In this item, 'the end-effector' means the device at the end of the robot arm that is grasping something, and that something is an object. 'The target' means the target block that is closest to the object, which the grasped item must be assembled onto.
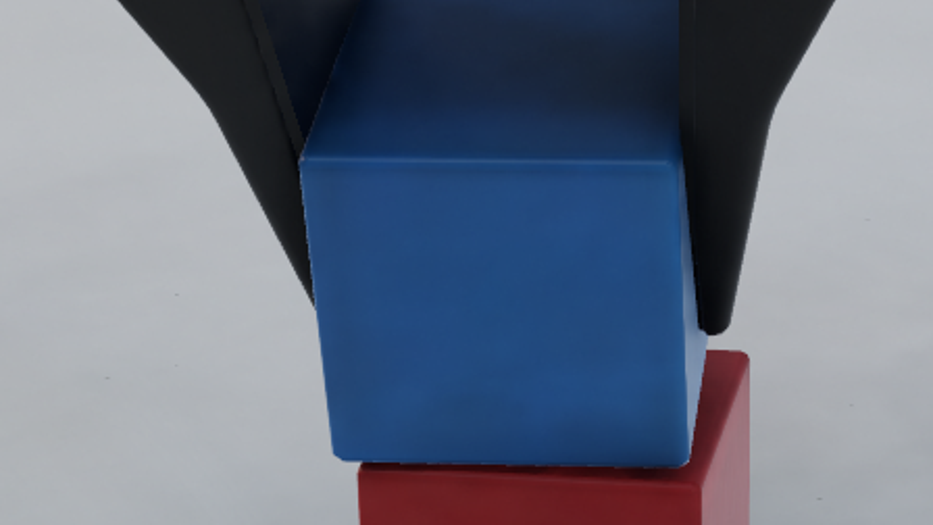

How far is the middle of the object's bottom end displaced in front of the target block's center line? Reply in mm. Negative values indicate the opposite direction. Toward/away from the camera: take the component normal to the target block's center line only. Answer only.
-0.6

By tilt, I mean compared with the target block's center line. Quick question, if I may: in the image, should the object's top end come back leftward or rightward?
It should come back 2° rightward.

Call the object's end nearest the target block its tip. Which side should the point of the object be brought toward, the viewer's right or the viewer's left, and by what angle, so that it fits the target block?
The viewer's left, 2°

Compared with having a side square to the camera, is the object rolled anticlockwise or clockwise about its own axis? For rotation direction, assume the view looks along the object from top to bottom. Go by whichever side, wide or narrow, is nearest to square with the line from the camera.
Clockwise

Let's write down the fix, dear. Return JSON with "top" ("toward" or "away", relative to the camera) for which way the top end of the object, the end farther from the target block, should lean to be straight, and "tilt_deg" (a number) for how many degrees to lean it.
{"top": "away", "tilt_deg": 12}

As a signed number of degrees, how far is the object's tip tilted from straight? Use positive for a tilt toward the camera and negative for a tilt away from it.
-12°

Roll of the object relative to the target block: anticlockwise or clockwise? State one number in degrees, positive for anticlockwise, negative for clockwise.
4

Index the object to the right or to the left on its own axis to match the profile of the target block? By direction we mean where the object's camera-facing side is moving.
Left
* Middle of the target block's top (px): [560, 405]
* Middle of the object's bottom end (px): [532, 369]
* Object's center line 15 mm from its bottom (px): [520, 217]
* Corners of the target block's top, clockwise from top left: [435, 333], [753, 347], [701, 486], [352, 468]
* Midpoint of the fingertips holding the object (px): [516, 274]
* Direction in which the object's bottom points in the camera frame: [0.04, 0.81, 0.58]
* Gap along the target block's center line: 3.1 mm
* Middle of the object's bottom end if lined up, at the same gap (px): [559, 371]
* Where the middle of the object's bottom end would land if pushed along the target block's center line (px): [533, 403]
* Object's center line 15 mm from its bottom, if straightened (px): [526, 201]
